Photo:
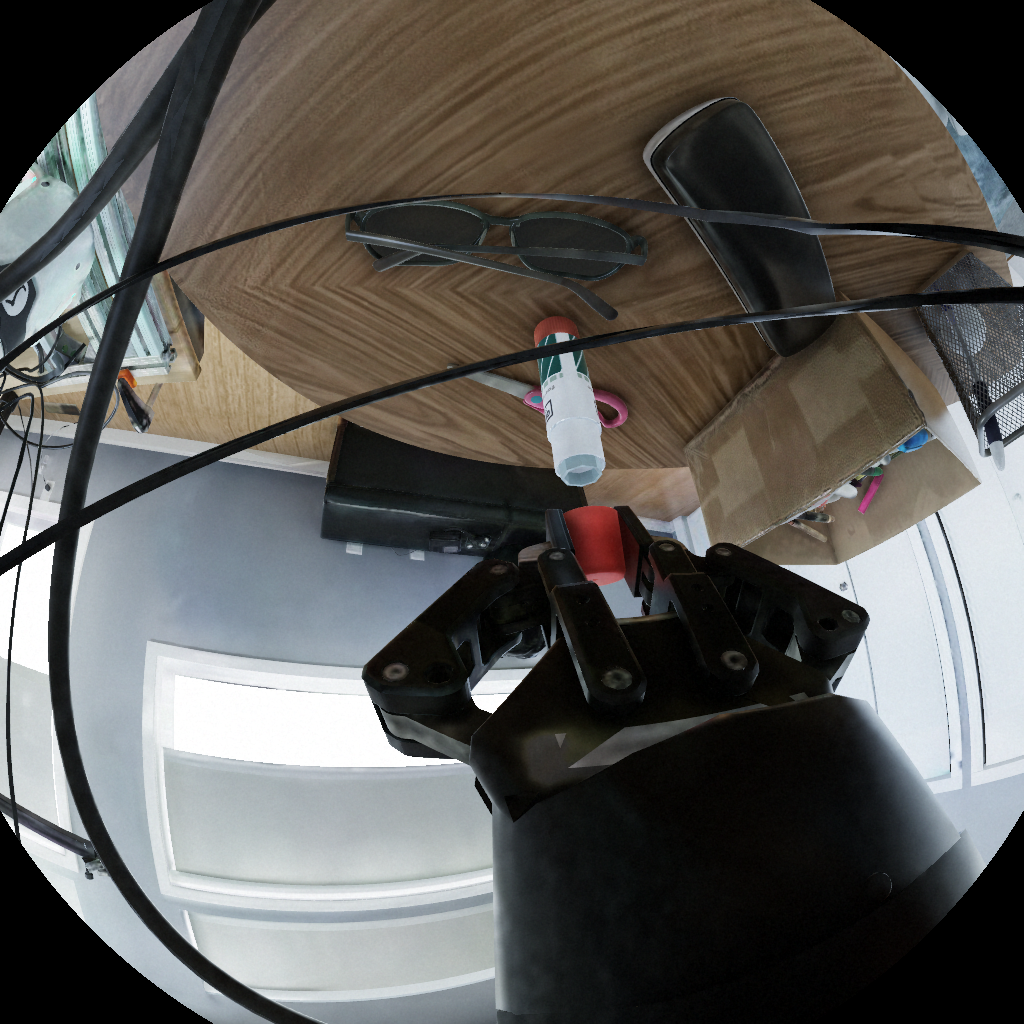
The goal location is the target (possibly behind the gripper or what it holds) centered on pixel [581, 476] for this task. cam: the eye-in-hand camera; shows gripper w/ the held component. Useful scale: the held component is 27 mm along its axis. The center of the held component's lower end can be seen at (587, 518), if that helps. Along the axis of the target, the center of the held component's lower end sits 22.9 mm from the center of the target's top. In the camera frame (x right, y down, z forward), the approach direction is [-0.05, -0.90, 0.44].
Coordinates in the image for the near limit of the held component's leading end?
(585, 506)
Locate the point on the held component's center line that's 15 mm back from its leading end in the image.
(592, 552)
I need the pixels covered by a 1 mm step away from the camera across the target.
1.1
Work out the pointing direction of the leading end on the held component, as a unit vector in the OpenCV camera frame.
[-0.05, -0.91, 0.41]
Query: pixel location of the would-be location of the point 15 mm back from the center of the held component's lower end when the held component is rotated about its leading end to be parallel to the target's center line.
(592, 552)
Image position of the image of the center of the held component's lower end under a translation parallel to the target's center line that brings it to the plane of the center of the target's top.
(580, 472)
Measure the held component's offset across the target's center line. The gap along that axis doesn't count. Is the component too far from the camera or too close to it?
Too close to the camera, by 3.9 mm.
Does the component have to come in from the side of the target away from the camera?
No
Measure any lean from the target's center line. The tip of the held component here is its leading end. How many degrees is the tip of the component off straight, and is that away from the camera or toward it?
2°, toward the camera
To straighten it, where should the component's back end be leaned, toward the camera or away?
It should be leaned toward the camera.
